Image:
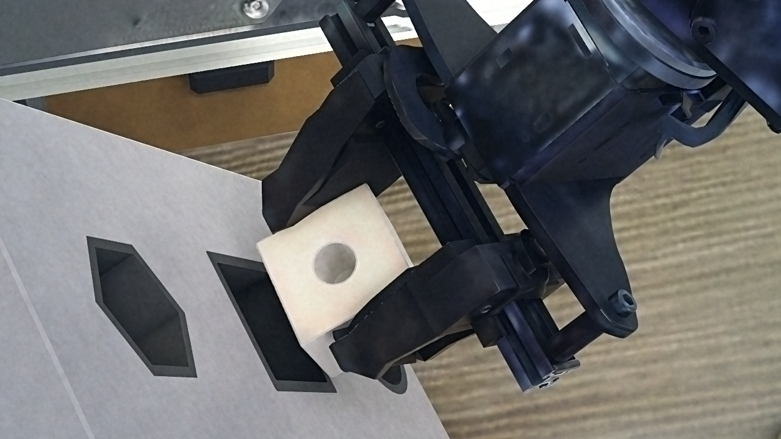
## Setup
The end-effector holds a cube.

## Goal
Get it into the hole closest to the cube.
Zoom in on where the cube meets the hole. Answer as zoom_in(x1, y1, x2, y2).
zoom_in(120, 119, 440, 439)
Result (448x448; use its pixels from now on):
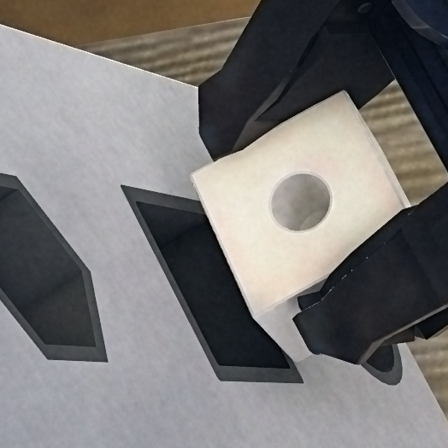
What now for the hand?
Tilt the cube's tail end 4° toward the top of the picture and 12° to the near side, pivoting on its leading end. Roll it 8° counterclockwise, as seen from its tail end. Then slide it straight in.
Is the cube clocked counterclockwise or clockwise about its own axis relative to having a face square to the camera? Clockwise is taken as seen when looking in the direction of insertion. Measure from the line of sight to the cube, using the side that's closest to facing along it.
clockwise
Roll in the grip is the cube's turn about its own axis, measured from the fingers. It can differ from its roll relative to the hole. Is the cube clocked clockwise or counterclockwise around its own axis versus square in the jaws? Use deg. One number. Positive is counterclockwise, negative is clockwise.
-6
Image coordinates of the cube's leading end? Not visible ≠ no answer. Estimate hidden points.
(240, 271)
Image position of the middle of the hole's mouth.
(214, 287)
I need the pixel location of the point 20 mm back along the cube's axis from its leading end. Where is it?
(344, 216)
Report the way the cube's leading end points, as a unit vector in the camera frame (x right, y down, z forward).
[-0.88, 0.47, 0.02]
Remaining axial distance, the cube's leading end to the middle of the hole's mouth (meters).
0.0055 m
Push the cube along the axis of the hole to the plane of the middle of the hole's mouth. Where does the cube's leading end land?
(215, 288)
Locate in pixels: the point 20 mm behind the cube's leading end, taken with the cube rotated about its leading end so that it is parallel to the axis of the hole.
(337, 211)
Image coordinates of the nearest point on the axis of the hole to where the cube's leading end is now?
(240, 270)
